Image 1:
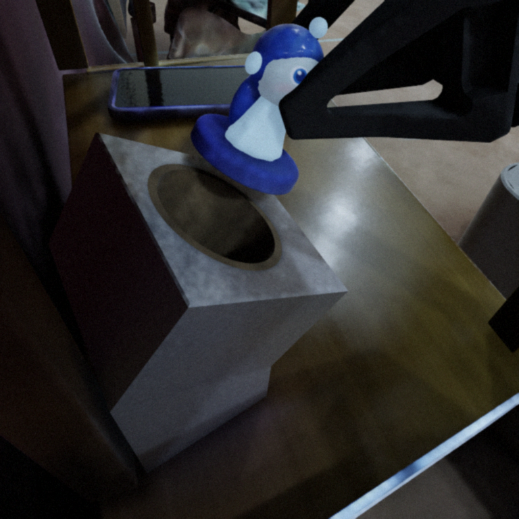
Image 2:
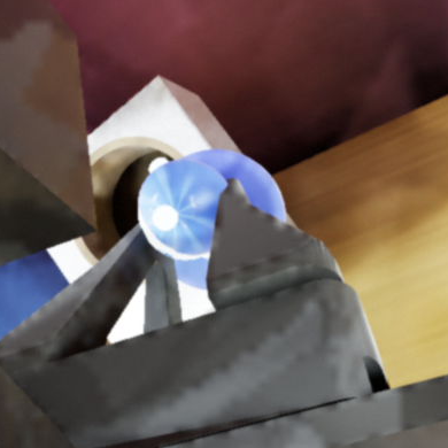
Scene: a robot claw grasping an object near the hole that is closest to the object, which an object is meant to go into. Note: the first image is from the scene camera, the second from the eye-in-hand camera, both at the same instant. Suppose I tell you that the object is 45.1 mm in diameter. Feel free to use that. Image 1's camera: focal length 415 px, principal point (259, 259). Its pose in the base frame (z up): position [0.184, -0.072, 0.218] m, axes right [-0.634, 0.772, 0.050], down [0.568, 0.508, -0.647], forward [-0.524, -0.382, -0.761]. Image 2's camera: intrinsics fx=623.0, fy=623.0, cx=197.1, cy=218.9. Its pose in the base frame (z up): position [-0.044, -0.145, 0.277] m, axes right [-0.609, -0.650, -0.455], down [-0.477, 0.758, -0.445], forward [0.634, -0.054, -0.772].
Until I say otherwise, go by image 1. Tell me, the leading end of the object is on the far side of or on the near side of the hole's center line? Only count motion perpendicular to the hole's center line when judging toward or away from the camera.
Far side
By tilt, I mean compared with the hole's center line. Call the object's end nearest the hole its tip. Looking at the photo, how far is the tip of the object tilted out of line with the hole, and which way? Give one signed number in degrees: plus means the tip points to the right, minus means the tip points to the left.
5°
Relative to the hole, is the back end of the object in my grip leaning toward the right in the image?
No
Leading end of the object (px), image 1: (243, 160)
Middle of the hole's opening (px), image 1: (219, 213)
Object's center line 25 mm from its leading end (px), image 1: (274, 102)
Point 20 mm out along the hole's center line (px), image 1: (250, 168)
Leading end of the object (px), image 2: (216, 220)
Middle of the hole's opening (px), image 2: (135, 210)
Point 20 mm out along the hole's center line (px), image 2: (112, 213)
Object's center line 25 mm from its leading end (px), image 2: (196, 218)
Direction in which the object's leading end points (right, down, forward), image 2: [0.26, 0.03, 0.97]
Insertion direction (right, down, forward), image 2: [0.27, -0.05, 0.96]
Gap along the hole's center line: 9 mm
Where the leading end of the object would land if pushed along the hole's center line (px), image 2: (223, 218)
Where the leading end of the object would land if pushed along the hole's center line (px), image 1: (231, 177)
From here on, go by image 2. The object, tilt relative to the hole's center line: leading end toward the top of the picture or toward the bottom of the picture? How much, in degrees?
4 degrees down
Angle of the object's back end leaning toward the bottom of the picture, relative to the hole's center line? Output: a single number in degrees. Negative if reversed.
-4
